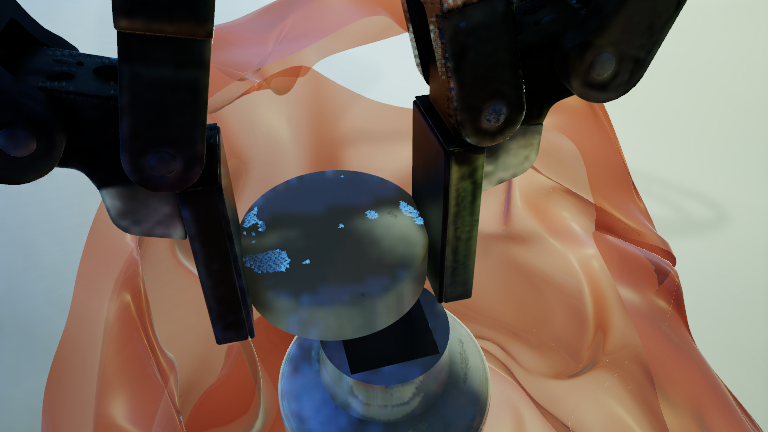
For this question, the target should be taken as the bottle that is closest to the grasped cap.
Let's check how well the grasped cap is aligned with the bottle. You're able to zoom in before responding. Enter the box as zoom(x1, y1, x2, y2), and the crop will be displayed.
zoom(40, 32, 440, 432)
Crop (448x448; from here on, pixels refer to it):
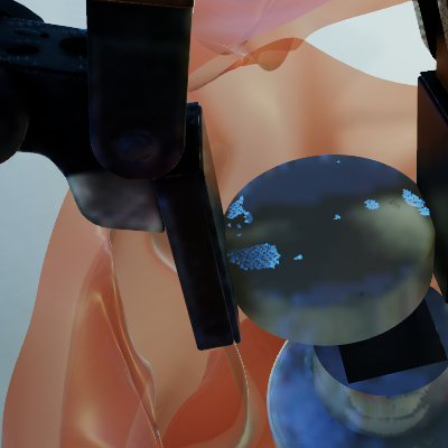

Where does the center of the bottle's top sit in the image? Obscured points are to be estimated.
[385, 330]

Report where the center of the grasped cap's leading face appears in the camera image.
[331, 261]

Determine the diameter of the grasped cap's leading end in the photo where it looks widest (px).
205 px

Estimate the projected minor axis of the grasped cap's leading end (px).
150 px

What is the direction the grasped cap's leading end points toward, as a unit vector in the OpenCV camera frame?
[0.00, 0.73, 0.68]

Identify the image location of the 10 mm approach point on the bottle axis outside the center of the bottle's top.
[385, 301]

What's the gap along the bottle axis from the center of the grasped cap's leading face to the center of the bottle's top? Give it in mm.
19.9 mm

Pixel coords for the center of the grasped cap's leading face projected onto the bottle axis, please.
[385, 269]

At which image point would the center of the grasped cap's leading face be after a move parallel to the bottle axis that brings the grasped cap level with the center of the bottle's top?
[337, 322]

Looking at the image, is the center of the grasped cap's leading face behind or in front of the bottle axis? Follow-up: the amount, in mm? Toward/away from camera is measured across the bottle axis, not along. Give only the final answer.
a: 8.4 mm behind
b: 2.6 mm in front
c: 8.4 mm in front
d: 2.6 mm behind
d

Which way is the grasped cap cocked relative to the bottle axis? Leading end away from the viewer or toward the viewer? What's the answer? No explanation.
toward

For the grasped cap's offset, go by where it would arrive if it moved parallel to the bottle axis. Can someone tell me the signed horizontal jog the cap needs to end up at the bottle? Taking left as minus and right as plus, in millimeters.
+10.2 mm

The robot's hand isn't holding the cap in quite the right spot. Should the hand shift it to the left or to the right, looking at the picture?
It should shift it to the right.
